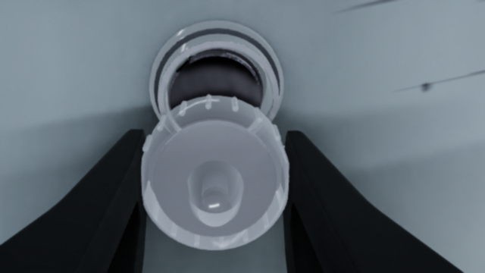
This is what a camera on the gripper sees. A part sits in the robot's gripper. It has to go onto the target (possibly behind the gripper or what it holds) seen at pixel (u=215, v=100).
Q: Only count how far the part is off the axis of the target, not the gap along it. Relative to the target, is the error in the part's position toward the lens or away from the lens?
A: Away from the lens
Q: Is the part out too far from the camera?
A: Yes
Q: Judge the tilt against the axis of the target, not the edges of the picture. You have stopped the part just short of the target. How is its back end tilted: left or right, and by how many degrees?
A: Left, 2.3°
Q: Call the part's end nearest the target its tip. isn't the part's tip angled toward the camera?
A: no
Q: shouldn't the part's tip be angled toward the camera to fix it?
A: yes
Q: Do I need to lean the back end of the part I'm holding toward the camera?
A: No.
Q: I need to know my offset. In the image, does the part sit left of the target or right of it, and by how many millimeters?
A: Left of it, 1.8 mm
